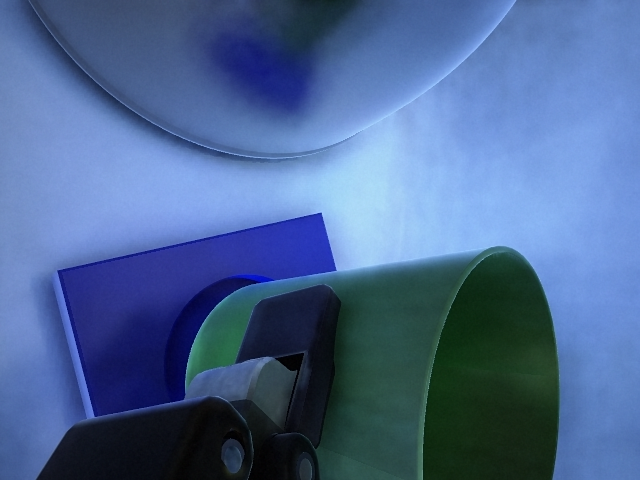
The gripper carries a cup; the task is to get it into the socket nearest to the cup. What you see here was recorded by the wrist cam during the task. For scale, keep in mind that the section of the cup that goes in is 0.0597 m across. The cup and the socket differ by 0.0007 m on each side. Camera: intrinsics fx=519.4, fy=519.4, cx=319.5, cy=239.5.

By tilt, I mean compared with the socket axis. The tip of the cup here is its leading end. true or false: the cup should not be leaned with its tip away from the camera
false

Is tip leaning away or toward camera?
toward

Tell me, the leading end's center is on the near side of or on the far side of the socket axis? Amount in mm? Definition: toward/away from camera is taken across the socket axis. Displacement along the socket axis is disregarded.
4 mm to the near side

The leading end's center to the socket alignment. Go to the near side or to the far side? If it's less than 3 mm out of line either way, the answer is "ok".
Far side

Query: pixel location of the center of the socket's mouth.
(249, 358)

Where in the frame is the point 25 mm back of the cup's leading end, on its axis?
(312, 380)

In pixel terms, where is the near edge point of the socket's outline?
(165, 346)

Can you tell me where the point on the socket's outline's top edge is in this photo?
(263, 275)

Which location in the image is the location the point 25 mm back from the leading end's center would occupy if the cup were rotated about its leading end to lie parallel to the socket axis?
(291, 375)

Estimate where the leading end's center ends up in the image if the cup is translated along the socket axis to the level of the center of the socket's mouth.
(236, 366)

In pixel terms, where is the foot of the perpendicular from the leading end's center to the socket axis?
(269, 360)
